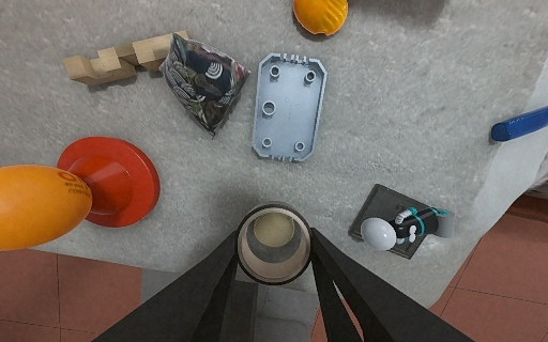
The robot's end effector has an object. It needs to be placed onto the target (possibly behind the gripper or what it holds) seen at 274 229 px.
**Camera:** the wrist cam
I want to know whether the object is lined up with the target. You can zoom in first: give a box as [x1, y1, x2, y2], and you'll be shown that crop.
[240, 180, 350, 290]
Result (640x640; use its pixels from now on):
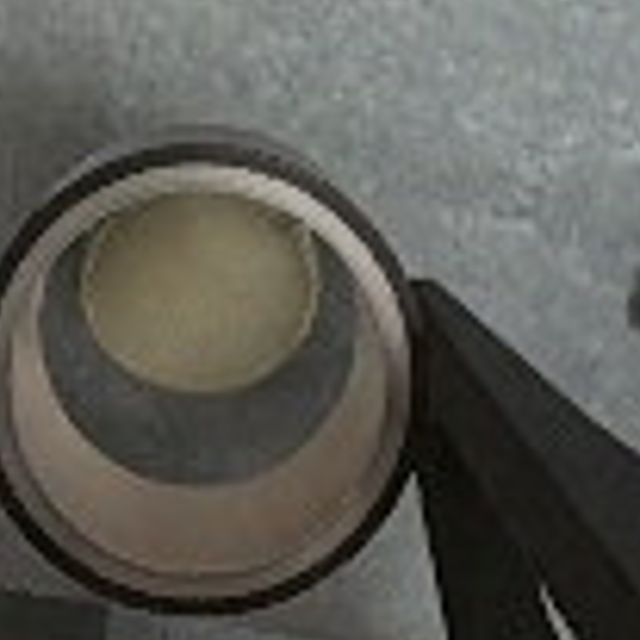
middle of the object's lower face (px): (198, 322)
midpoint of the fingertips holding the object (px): (199, 328)
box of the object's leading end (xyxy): [0, 122, 396, 526]
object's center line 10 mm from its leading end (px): (198, 353)
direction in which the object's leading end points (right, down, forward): [0.00, 0.05, 1.00]
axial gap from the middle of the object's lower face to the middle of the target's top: 8 mm
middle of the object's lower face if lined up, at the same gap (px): (200, 325)
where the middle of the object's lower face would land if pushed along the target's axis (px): (197, 288)

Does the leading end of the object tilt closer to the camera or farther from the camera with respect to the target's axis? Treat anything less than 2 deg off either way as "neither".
farther

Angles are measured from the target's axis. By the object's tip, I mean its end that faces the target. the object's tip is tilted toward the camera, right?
no

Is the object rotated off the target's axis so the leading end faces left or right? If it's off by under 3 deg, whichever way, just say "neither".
neither
